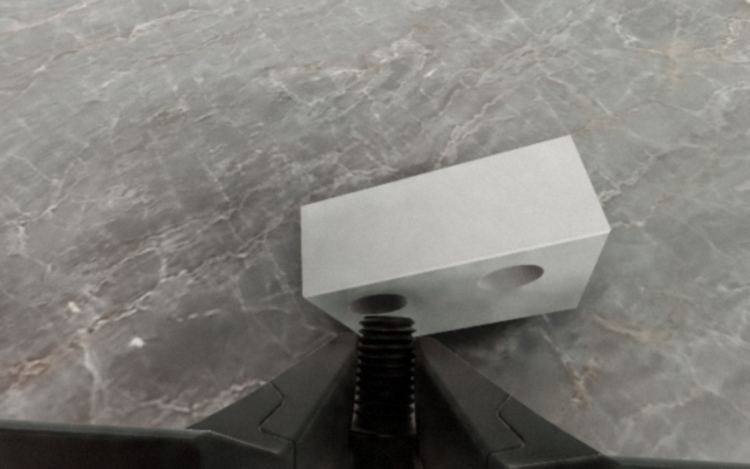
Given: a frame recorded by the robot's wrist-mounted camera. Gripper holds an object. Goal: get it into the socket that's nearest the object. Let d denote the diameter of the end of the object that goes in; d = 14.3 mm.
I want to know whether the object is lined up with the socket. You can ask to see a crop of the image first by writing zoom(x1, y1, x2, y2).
zoom(230, 169, 530, 469)
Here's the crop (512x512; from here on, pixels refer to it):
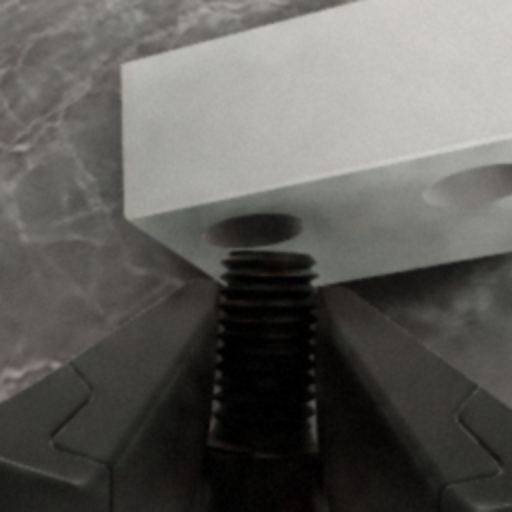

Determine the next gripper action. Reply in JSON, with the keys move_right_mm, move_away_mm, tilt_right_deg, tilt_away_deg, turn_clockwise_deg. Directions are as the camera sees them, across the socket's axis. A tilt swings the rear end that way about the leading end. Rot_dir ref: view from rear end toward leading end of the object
{"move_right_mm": -2.0, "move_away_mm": 4.9, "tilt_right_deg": 10, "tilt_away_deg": -13, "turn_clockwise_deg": 0}

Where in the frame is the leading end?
(270, 253)

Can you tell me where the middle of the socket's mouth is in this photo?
(254, 232)

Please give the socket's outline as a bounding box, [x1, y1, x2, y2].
[202, 213, 305, 248]

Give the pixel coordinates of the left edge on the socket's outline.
(202, 238)

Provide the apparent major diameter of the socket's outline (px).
103 px

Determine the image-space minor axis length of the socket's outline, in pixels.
33 px

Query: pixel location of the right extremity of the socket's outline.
(305, 225)

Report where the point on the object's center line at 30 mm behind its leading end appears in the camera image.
(259, 482)

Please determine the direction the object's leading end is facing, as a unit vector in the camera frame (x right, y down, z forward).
[0.05, -0.97, 0.26]

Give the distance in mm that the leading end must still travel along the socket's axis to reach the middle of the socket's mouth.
5 mm

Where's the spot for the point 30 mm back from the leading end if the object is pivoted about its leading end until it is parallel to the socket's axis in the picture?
(298, 487)

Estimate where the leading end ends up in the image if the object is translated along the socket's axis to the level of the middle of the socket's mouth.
(265, 219)
